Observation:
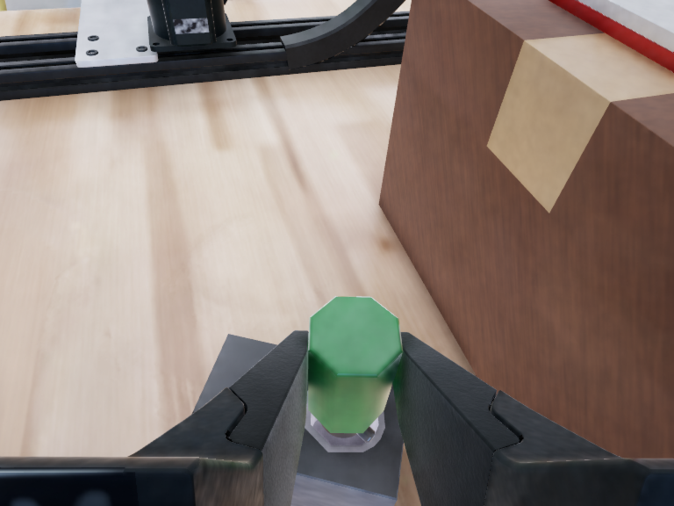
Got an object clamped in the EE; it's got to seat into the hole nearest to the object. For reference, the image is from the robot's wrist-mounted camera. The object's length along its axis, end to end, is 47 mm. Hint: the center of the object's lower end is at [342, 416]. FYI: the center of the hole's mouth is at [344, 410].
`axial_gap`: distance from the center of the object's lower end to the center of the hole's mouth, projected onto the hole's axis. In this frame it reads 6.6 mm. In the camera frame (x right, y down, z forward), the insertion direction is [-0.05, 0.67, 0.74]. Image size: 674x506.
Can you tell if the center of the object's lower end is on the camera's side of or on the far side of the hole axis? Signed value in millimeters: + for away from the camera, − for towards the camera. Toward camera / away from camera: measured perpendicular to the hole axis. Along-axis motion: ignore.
-4.5

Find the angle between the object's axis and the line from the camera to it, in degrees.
21

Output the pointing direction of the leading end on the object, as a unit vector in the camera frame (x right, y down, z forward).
[-0.05, 0.66, 0.75]

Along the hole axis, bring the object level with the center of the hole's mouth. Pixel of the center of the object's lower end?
[341, 424]

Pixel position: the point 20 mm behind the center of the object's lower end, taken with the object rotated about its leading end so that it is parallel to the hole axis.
[347, 385]
